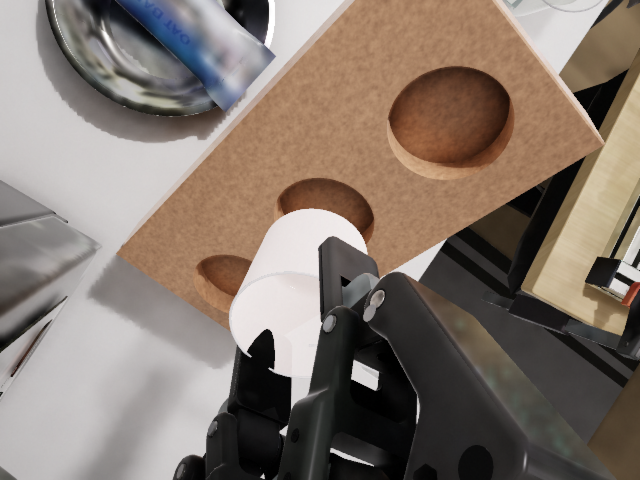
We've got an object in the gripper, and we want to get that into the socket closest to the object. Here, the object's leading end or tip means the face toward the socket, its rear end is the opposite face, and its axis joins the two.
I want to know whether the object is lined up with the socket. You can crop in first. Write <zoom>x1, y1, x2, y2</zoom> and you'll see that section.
<zoom>210, 130, 500, 420</zoom>
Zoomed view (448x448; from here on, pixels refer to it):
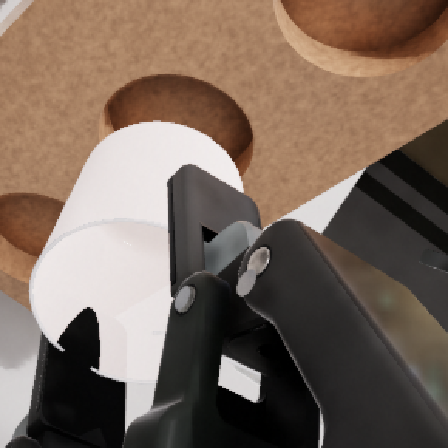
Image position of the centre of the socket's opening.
[175, 140]
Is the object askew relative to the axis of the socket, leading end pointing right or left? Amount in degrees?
left, 1°
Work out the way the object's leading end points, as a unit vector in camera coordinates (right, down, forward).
[0.12, -0.53, 0.84]
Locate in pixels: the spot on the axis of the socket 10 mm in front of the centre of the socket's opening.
[169, 162]
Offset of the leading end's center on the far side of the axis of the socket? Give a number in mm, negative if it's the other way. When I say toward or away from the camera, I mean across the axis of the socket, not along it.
0
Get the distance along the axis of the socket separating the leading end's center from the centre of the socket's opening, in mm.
22 mm
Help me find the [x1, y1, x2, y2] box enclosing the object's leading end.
[86, 119, 241, 250]
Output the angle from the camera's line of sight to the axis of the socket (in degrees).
39°
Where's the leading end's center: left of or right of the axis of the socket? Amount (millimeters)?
0 mm
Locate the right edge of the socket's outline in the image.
[251, 160]
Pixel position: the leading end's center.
[162, 188]
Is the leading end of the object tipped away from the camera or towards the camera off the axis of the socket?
away
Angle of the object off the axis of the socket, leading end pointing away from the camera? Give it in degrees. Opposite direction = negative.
8
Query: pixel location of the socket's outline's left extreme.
[99, 121]
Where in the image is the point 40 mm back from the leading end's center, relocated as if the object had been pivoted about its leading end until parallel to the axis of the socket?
[134, 300]
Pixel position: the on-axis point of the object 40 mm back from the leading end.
[141, 284]
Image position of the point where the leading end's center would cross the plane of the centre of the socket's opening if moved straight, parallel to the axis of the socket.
[175, 139]
